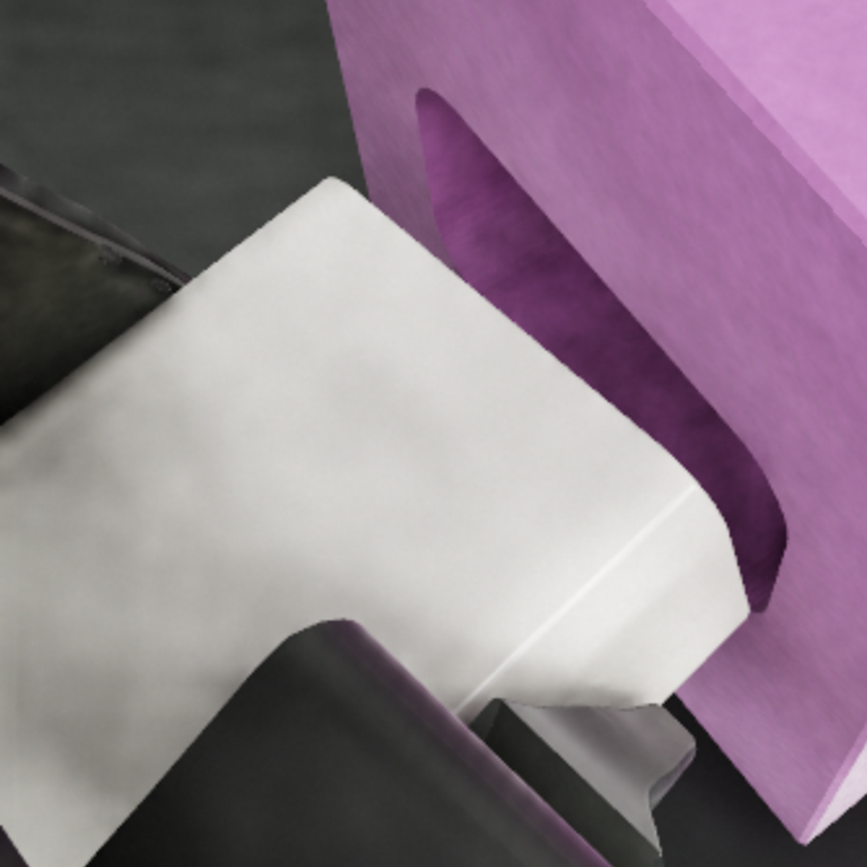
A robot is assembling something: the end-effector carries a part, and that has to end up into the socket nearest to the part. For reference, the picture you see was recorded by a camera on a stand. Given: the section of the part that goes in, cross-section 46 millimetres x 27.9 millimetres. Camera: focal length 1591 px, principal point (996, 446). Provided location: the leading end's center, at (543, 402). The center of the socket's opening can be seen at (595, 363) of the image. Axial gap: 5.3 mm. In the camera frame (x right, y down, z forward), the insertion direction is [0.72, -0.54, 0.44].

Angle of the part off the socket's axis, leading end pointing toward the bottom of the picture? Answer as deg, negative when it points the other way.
-8
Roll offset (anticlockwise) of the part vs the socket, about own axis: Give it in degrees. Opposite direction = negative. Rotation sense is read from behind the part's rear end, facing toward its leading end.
9
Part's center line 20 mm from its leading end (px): (347, 570)
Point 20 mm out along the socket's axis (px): (382, 496)
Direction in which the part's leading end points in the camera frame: [0.65, -0.66, 0.38]
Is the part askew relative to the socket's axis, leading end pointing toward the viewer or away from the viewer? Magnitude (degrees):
2° toward
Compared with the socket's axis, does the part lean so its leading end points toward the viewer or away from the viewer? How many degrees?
2° toward
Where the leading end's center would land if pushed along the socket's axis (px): (596, 368)
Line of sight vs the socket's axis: 74°
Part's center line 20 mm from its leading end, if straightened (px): (323, 540)
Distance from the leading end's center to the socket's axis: 0.8 mm
